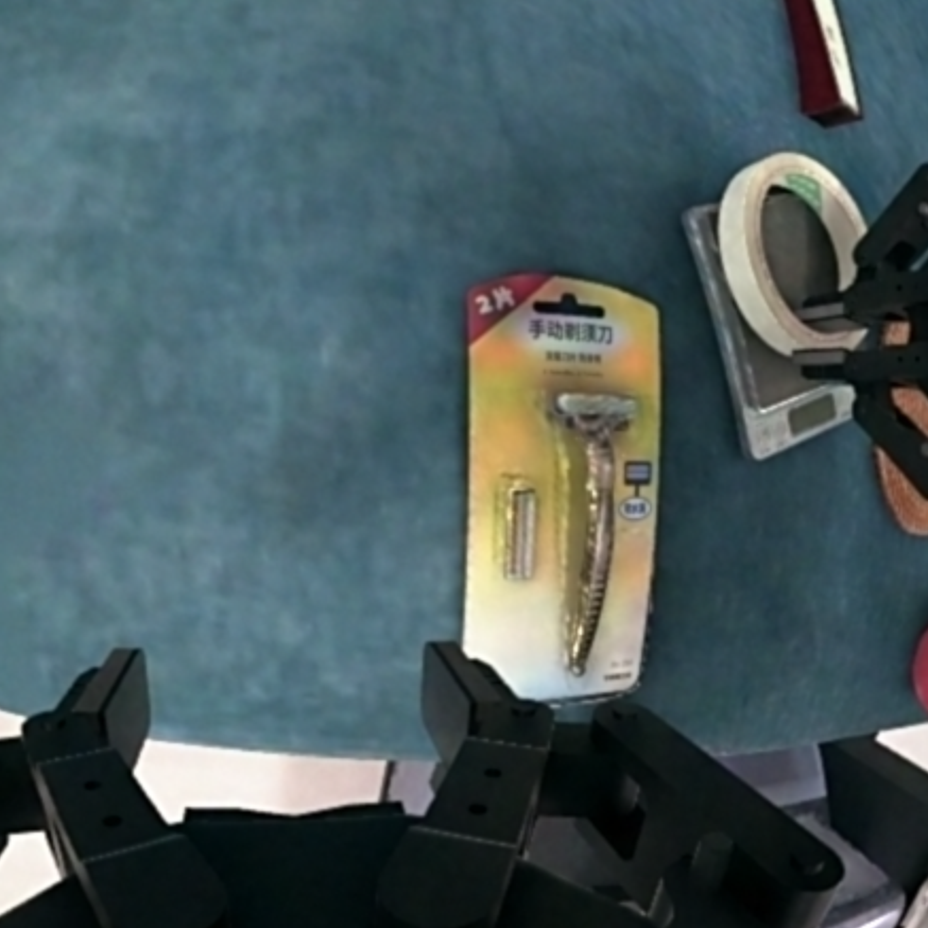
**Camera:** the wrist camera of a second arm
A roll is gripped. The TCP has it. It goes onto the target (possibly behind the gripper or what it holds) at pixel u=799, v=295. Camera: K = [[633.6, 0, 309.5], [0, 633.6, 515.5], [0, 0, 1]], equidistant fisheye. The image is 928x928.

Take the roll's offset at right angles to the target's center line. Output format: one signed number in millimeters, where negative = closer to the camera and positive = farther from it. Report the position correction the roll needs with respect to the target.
4.8
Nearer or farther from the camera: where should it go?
farther
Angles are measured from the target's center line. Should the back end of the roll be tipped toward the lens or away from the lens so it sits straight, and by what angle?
Away from the lens, 3°
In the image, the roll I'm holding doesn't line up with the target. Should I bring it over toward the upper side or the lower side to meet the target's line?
lower
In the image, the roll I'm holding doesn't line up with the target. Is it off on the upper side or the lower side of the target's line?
upper
